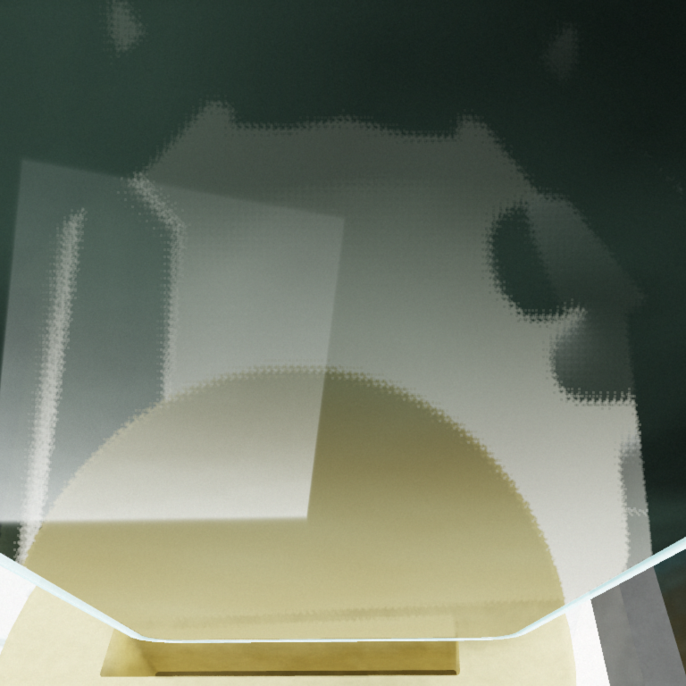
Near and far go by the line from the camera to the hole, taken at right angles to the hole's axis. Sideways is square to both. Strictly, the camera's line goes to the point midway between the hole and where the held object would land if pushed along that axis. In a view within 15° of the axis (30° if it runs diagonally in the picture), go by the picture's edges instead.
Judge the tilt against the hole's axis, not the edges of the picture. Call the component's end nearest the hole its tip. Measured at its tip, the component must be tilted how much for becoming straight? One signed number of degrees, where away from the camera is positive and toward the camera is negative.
-17°

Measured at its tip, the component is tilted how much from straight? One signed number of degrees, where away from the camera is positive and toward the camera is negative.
+17°

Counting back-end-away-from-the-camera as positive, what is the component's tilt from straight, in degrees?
-17 degrees

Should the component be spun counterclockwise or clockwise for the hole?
Clockwise

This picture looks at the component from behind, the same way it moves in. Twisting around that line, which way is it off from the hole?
Counterclockwise.

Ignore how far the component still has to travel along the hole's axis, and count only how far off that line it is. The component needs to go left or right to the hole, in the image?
Left

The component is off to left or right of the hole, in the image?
Right
